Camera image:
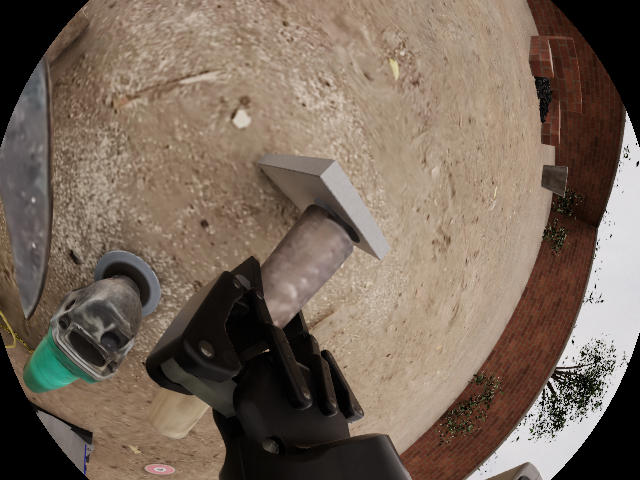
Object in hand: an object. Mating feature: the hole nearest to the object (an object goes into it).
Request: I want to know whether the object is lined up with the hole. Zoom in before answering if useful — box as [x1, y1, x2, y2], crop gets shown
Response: [220, 170, 400, 350]
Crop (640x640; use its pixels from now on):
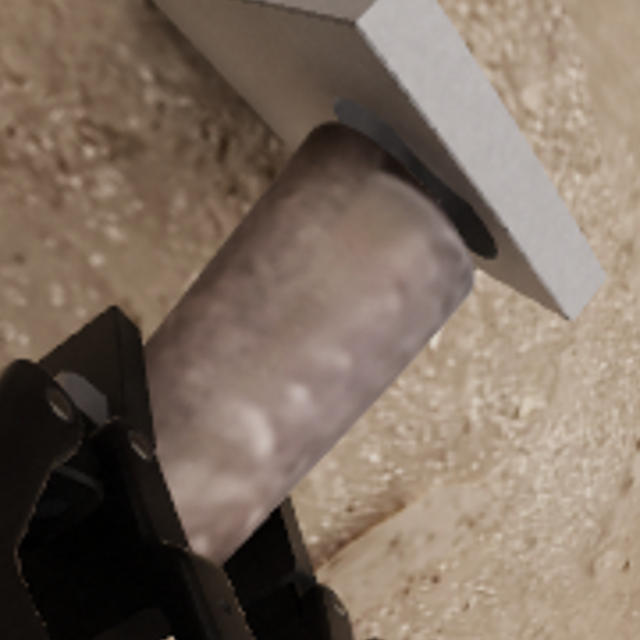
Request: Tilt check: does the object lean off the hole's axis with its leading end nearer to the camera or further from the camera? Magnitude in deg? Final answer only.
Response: 12° further
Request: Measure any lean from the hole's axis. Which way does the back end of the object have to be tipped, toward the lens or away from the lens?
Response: Away from the lens
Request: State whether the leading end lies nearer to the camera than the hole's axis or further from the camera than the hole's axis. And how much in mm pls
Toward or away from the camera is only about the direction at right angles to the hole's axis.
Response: Unclear from this view: probably between 12.0 mm nearer and 4.0 mm further. A closer look or another angle would help.
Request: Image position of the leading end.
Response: (394, 211)
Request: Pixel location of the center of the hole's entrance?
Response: (415, 181)
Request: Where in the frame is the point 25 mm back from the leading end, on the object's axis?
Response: (325, 293)
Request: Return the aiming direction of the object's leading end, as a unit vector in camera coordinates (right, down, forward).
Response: [0.61, -0.73, 0.31]
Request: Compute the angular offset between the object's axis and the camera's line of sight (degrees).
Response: 68
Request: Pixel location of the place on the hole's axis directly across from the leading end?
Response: (390, 211)
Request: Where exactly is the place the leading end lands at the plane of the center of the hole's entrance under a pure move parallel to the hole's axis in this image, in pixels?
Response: (420, 181)
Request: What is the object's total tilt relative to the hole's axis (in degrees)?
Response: 12
